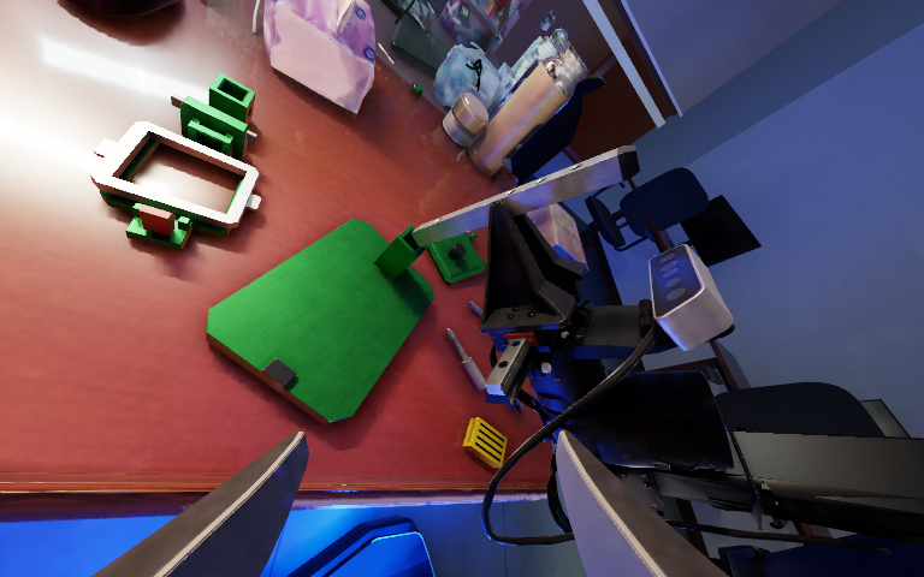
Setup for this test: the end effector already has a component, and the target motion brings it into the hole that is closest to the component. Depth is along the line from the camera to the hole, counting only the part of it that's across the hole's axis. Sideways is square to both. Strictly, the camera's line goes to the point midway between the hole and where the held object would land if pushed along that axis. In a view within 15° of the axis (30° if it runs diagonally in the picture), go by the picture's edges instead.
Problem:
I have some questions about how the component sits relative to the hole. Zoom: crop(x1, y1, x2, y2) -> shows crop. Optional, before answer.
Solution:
crop(360, 180, 490, 310)
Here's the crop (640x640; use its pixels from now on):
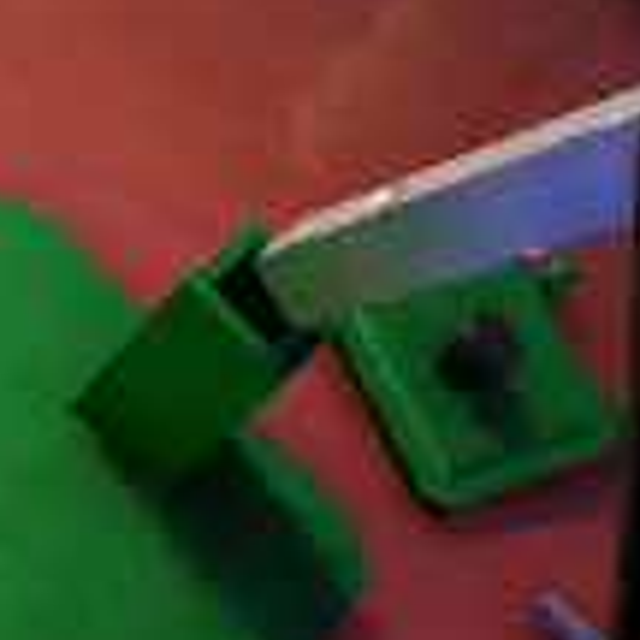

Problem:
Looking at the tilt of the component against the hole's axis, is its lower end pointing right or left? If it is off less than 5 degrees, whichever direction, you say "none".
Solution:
Left

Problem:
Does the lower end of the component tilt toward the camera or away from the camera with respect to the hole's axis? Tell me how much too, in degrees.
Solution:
Away, 4 degrees

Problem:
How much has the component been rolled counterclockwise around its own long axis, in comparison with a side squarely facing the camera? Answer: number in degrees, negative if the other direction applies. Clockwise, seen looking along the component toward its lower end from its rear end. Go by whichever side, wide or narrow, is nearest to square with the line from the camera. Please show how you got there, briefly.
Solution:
Across its lower end, its midline runs from (269, 244) to (308, 310)
Square to the camera, that would run from (275, 241) to (302, 314)
So it's rolled about 14° counterclockwise
So: +14

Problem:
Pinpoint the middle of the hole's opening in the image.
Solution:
(269, 297)

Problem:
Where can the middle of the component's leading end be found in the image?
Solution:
(289, 277)

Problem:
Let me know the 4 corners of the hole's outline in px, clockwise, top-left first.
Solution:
(213, 285), (258, 244), (321, 309), (280, 352)

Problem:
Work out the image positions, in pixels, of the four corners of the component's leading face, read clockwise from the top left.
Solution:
(248, 261), (289, 227), (327, 293), (288, 329)

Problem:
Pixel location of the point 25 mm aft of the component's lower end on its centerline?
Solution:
(398, 238)

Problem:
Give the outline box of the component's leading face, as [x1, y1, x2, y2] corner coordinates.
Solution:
[248, 227, 327, 329]

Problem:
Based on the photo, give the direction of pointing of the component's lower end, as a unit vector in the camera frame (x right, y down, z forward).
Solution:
[-0.79, 0.14, 0.60]

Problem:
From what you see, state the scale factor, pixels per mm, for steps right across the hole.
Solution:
5.9

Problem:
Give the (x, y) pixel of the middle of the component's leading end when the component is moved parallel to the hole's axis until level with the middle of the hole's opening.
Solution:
(267, 299)
